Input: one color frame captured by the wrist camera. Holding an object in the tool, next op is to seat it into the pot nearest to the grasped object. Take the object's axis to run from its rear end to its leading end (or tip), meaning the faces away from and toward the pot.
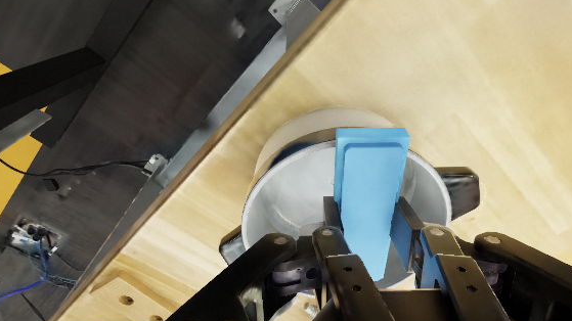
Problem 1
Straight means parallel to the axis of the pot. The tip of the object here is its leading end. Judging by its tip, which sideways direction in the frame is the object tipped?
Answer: Right

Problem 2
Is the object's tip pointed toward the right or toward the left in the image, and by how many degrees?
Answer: Toward the right, 4°

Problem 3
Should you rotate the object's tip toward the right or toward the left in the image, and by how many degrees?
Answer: Toward the left, 4°

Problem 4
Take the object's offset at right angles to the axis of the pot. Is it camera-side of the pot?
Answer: Yes.

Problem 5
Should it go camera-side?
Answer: No.

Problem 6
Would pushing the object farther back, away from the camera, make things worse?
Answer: No

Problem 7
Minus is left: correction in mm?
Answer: -12.4 mm
